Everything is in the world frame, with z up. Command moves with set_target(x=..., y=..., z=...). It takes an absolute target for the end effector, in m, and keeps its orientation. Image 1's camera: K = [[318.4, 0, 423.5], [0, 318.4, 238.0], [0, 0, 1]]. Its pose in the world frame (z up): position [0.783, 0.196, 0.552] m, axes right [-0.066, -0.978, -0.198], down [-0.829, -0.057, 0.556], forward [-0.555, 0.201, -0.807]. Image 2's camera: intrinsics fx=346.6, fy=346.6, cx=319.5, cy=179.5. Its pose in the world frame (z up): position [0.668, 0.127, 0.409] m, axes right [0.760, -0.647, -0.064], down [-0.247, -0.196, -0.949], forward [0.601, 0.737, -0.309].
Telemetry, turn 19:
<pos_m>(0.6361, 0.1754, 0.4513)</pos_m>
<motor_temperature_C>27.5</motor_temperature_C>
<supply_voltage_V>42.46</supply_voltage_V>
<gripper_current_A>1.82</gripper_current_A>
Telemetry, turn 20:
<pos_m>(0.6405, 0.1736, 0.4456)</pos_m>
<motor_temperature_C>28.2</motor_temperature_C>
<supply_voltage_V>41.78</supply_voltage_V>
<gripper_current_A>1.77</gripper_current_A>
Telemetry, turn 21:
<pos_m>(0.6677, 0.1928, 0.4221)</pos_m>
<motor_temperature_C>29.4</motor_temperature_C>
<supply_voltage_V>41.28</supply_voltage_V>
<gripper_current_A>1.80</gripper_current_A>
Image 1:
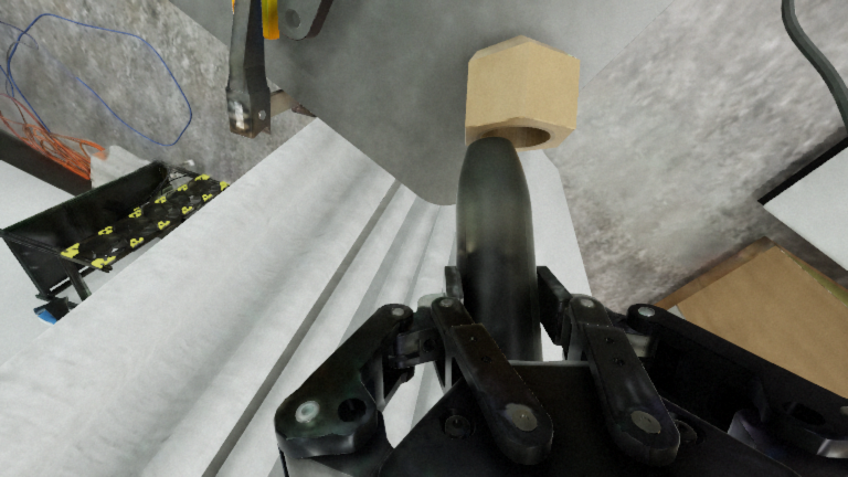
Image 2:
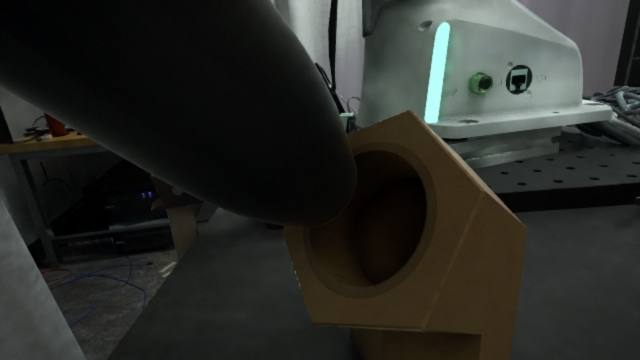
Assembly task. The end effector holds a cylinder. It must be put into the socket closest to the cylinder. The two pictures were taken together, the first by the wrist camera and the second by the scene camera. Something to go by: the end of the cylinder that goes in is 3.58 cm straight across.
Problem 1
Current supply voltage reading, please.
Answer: 41.28 V
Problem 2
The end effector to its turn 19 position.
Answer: set_target(x=0.6361, y=0.1754, z=0.4513)
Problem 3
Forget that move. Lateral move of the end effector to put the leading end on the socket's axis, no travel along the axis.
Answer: set_target(x=0.6663, y=0.1797, z=0.4200)
